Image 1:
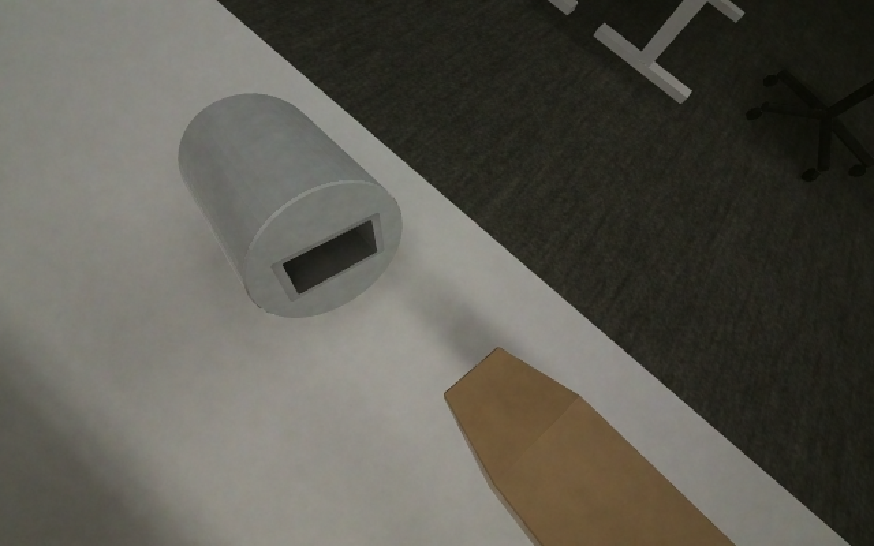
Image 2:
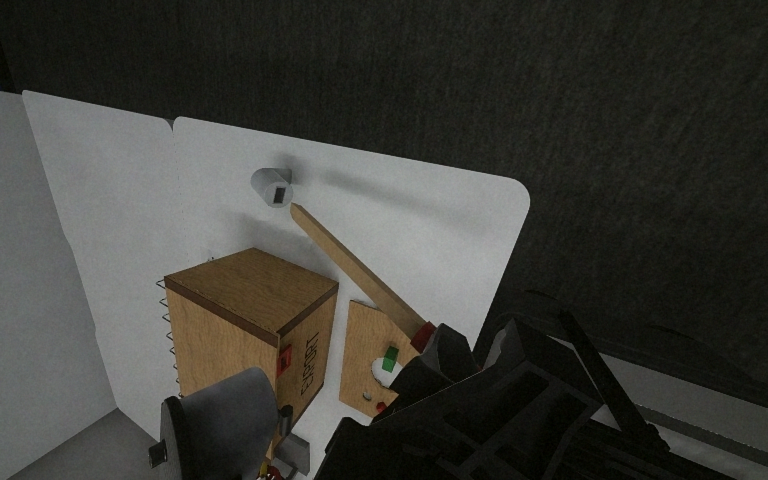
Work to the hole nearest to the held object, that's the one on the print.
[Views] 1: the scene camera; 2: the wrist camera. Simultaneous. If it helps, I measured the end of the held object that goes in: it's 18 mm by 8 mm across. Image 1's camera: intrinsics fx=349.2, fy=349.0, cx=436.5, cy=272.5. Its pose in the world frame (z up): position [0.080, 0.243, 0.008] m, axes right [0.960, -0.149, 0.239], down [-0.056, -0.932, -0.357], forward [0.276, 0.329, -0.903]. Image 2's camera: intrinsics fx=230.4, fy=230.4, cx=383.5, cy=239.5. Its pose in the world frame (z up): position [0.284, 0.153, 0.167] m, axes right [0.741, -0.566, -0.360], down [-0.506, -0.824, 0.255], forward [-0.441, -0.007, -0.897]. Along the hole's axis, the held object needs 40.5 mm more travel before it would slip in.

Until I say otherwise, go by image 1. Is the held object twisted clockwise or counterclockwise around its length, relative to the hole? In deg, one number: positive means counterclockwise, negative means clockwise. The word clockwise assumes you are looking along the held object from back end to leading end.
5
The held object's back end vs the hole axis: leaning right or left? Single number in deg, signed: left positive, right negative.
0
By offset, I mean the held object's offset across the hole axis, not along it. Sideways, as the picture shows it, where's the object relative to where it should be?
Too far right
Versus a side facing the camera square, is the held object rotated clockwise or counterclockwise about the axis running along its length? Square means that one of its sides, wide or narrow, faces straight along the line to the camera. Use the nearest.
clockwise
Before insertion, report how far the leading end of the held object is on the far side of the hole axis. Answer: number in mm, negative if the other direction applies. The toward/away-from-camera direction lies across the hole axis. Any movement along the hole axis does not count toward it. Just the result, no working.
-3.7
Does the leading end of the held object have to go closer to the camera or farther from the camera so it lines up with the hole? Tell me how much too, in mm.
farther, 3.7 mm
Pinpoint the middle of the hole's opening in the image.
(334, 257)
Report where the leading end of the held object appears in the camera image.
(471, 371)
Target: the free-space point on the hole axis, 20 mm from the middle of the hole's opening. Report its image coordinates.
(383, 317)
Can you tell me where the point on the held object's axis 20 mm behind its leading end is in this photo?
(566, 477)
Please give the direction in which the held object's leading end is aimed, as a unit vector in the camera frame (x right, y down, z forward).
[-0.63, -0.63, 0.45]
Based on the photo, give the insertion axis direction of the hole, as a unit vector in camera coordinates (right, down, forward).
[-0.63, -0.63, 0.46]
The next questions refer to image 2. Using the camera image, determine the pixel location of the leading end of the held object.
(291, 207)
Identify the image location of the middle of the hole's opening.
(279, 195)
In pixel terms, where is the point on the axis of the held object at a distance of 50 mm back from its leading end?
(313, 228)
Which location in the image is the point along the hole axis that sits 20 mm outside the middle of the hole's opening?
(286, 202)
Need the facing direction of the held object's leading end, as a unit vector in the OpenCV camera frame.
[-0.68, -0.54, 0.49]
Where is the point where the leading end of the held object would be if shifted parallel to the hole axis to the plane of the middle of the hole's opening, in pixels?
(276, 191)
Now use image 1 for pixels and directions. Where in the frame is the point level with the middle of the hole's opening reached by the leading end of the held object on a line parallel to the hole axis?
(348, 232)
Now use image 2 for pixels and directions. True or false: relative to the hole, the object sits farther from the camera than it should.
False
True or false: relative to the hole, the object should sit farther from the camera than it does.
True
